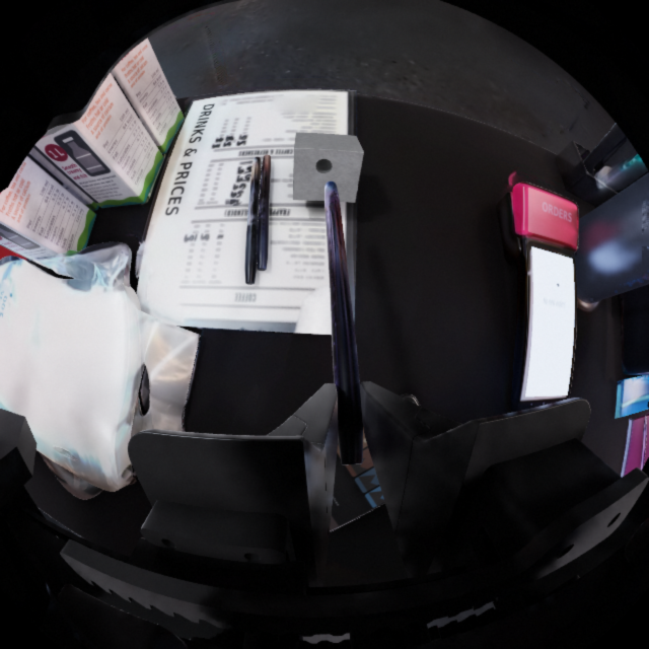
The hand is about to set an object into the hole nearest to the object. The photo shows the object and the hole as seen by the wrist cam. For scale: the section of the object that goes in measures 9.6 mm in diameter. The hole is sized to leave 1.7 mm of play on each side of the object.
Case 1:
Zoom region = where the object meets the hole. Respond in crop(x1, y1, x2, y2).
crop(290, 130, 400, 240)
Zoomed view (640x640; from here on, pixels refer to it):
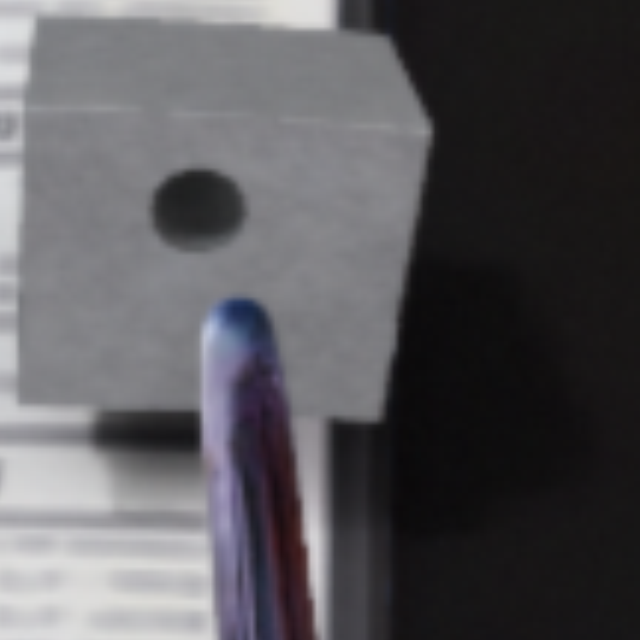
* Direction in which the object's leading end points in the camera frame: [-0.04, -0.87, 0.49]
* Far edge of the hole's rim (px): (204, 253)
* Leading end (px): (237, 322)
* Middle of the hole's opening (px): (198, 211)
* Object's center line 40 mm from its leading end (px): (257, 536)
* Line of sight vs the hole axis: 24°
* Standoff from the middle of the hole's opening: 35.1 mm
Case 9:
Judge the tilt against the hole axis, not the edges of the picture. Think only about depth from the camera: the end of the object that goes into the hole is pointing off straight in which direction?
Toward the camera
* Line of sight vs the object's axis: 33°
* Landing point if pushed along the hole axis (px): (220, 204)
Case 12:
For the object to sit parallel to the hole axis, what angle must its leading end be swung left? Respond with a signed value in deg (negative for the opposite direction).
1
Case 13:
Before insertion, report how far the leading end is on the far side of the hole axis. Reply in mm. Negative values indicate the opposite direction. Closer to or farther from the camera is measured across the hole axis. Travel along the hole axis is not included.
-0.6
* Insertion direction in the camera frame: [-0.05, -0.82, 0.57]
